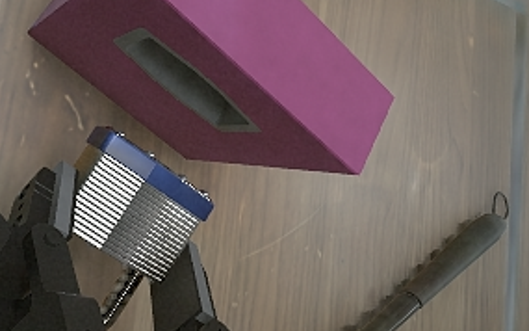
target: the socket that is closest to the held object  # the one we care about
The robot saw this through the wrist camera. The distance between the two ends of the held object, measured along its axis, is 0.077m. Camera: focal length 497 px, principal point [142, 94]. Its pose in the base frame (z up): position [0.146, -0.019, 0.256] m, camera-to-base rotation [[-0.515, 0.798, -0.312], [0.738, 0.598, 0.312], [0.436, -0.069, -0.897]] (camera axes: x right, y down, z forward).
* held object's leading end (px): [159, 159]
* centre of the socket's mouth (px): [186, 85]
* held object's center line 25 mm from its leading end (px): [122, 215]
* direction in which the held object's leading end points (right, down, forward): [0.55, -0.82, 0.16]

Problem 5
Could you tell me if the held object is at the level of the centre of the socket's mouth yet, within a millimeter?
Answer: no
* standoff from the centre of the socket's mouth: 31.7 mm
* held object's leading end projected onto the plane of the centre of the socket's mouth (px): [199, 93]
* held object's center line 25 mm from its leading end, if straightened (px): [125, 216]

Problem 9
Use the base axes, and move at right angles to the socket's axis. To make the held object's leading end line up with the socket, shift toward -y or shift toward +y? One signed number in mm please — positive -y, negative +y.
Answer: 5.5

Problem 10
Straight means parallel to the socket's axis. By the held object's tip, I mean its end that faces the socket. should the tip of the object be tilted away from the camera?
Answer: yes

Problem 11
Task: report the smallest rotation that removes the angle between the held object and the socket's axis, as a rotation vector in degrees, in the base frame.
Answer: [0, -9, -2]

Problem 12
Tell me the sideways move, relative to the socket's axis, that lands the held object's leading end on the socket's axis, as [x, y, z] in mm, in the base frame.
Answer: [0.0, -5.5, -2.4]
